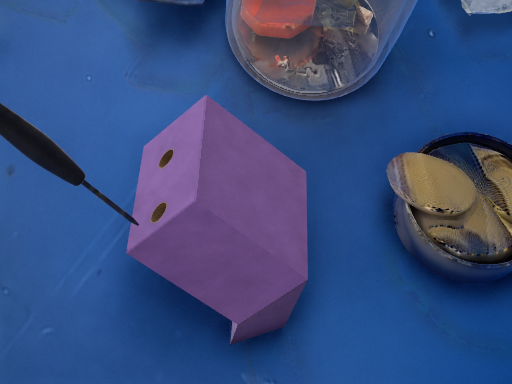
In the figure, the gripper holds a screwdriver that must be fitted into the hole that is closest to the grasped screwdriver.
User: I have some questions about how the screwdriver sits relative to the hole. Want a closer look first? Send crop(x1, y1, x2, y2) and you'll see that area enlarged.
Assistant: crop(70, 180, 200, 310)
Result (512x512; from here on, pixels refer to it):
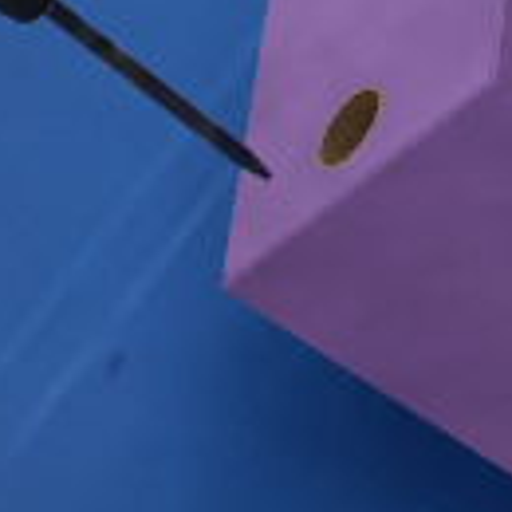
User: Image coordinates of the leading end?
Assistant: (270,178)
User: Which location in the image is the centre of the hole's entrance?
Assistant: (349,127)
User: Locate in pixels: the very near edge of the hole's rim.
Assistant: (364,137)
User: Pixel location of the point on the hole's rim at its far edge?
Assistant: (334,118)
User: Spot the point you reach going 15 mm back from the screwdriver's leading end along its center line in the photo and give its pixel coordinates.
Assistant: (136,74)
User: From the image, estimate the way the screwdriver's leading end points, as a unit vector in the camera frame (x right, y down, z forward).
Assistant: [0.69, 0.59, 0.42]
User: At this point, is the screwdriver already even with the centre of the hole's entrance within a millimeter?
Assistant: No
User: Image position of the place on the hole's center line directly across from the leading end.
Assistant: (315,104)
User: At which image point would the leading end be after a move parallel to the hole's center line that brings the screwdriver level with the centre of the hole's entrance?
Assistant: (304,201)
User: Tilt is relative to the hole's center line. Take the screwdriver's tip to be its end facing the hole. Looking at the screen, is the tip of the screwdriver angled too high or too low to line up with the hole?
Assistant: Too low
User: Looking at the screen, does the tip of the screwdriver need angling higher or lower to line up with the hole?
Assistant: Higher
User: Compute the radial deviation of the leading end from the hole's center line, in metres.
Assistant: 0.0073
